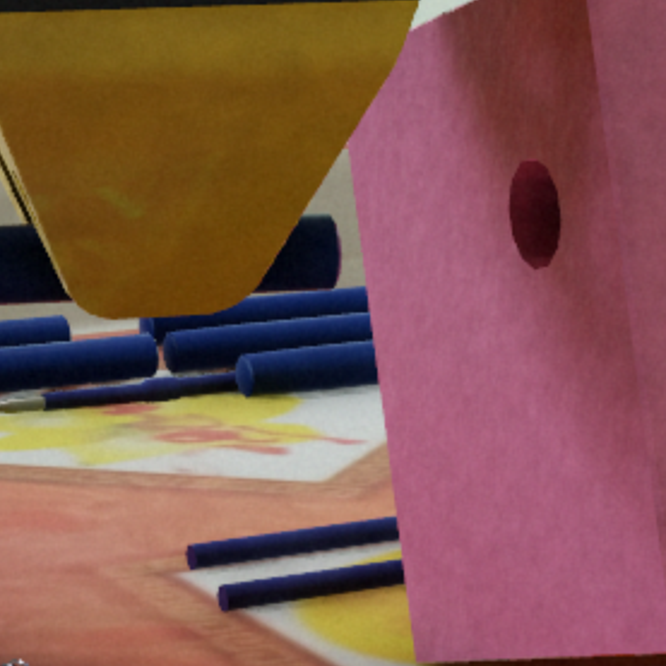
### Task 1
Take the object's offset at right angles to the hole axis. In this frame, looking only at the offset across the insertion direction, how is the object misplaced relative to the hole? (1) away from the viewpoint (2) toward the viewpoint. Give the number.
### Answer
2

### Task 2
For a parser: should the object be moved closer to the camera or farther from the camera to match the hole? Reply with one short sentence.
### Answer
It should be moved farther from the camera.

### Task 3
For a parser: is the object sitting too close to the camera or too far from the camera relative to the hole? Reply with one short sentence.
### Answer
It is too close to the camera.

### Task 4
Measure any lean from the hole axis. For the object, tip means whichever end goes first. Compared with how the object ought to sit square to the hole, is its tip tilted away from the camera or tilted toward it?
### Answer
Toward it

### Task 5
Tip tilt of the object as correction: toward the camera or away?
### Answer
As correction, the tip should be tilted 12° away from the camera.

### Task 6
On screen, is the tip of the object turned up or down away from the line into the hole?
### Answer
down

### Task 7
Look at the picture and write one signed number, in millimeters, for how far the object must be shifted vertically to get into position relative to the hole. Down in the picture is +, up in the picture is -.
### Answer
-2 mm
